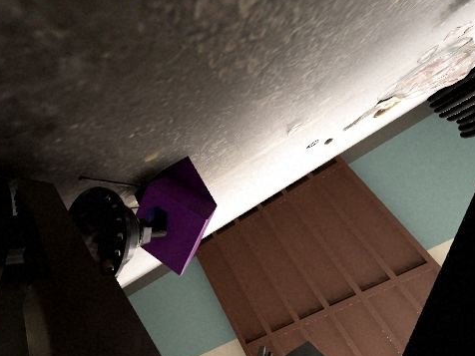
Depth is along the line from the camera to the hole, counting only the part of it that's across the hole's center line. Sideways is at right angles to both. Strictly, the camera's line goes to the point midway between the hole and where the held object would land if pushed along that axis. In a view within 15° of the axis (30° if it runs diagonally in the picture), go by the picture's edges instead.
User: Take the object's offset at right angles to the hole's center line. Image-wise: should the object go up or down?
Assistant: Up
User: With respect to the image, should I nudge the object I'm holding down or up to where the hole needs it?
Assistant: up
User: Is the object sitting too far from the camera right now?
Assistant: No
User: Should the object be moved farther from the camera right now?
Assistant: Yes
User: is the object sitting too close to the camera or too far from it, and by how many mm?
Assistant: too close to the camera, 2 mm
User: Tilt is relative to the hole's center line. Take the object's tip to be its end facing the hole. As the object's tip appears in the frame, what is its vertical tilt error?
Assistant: Tip tilted down
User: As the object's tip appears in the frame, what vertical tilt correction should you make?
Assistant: Tip tilted up
